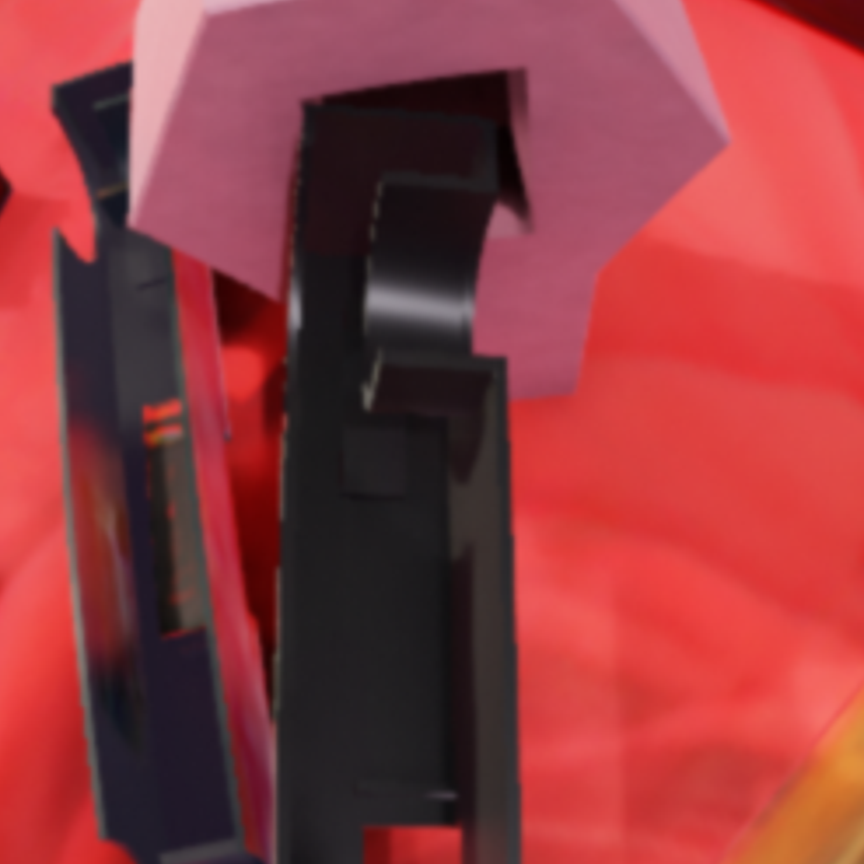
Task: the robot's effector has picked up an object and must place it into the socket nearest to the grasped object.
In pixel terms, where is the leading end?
(385,187)

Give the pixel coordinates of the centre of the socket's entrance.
(427,169)

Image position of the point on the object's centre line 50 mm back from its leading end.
(382,542)

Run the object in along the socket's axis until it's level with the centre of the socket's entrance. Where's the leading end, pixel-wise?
(383,172)

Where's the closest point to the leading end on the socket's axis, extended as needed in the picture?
(430,185)

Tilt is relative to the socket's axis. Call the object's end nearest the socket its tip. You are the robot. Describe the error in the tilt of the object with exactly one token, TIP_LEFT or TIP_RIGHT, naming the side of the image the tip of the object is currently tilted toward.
TIP_RIGHT

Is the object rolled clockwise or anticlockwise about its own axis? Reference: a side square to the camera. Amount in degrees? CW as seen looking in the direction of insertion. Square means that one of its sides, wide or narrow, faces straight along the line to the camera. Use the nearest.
Clockwise, 6.0°

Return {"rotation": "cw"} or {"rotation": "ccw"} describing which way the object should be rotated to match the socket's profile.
{"rotation": "ccw"}

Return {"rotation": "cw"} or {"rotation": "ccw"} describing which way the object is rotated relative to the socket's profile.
{"rotation": "cw"}

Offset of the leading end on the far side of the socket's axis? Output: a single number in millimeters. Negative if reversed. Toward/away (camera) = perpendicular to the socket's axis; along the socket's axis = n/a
-1

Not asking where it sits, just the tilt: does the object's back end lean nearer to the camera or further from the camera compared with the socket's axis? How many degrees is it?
Nearer, 1.0°
